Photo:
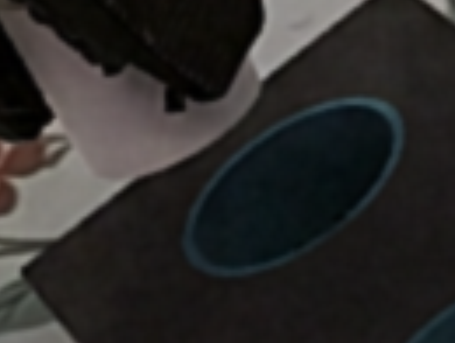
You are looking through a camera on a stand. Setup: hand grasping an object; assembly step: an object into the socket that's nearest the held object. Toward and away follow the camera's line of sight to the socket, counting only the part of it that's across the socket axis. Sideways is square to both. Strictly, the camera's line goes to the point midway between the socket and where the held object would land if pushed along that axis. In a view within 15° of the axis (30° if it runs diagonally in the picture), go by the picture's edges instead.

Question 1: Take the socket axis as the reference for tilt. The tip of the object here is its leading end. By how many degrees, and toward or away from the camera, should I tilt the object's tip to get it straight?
6 degrees, away from the camera.
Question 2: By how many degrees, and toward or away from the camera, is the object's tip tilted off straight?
6 degrees, toward the camera.
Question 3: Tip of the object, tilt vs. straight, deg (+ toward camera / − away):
6°
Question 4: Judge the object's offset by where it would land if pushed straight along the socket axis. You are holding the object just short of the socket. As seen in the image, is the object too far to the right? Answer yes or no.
No
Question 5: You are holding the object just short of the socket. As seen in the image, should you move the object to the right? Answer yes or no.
Yes
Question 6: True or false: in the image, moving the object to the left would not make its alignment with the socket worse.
False
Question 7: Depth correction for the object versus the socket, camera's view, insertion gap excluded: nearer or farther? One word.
nearer
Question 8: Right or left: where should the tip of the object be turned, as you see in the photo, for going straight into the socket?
right
